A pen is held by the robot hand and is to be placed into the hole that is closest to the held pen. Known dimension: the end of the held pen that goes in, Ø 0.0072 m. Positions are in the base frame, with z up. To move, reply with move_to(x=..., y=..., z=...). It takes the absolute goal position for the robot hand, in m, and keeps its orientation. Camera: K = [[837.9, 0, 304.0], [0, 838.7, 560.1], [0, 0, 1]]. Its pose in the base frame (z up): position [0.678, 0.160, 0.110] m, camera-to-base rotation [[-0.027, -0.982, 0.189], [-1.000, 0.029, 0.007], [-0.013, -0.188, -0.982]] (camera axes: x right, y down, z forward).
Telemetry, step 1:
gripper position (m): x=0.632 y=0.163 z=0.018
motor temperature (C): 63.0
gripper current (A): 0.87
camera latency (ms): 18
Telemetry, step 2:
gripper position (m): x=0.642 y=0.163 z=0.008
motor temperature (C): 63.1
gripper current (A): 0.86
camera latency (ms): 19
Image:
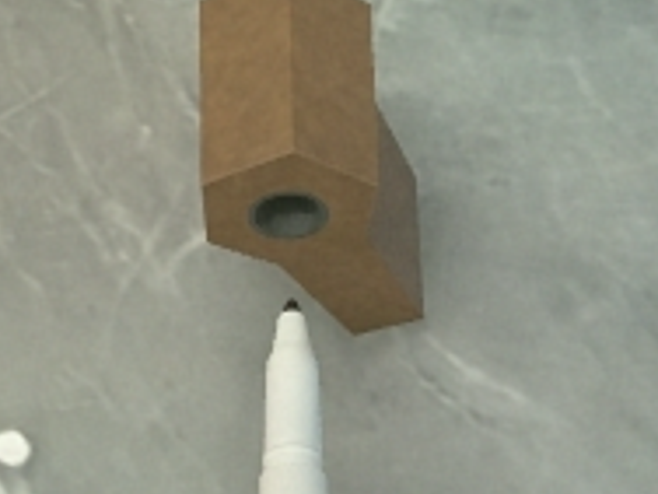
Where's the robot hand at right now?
x=0.642 y=0.163 z=0.008
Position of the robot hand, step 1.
x=0.632 y=0.163 z=0.018
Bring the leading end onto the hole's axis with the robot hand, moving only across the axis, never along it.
move_to(x=0.642, y=0.163, z=0.011)
